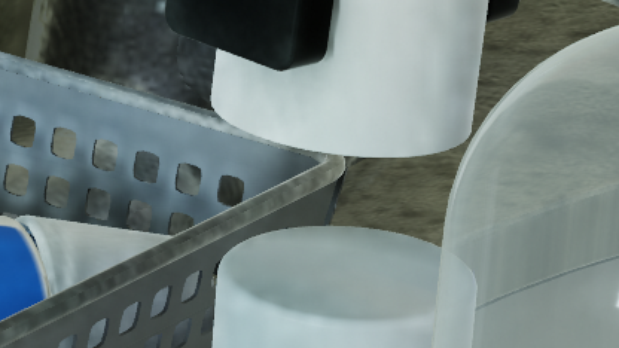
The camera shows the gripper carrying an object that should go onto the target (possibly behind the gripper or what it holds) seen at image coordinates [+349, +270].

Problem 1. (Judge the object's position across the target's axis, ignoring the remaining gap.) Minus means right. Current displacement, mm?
3 mm
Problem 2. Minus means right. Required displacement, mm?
-3 mm
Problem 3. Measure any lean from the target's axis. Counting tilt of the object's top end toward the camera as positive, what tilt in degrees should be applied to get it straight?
2°
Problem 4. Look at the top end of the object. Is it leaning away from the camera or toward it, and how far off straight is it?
Away from the camera, 2 degrees
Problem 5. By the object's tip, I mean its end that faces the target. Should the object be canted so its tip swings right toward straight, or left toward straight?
Right
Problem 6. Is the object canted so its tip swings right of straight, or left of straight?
Left
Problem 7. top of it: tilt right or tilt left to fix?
left
